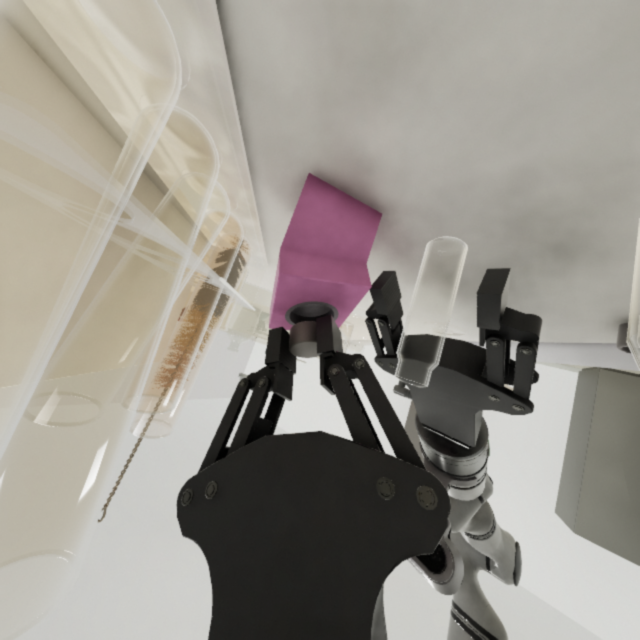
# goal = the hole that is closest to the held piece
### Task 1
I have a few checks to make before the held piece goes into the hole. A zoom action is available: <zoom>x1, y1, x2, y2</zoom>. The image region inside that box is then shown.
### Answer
<zoom>260, 280, 360, 380</zoom>
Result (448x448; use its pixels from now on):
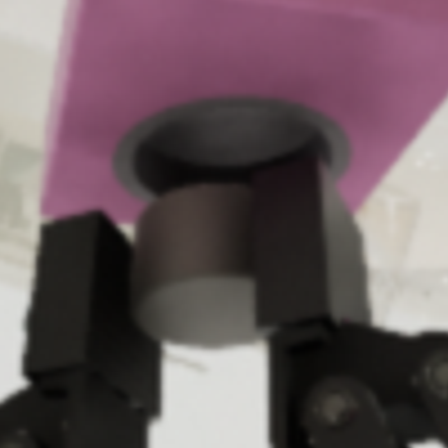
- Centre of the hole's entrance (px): (232,163)
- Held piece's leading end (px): (216,226)
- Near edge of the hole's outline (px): (231,107)
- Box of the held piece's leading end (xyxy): [134, 180, 298, 266]
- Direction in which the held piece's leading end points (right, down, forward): [-0.04, -0.83, 0.56]
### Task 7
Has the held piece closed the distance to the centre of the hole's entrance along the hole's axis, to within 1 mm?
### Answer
No
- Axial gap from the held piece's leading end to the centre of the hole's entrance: 8.8 mm
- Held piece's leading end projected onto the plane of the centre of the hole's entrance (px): (214,165)
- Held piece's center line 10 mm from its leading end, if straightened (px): (219,302)
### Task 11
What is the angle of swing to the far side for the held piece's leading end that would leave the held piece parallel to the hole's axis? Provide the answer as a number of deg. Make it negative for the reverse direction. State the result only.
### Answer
-5
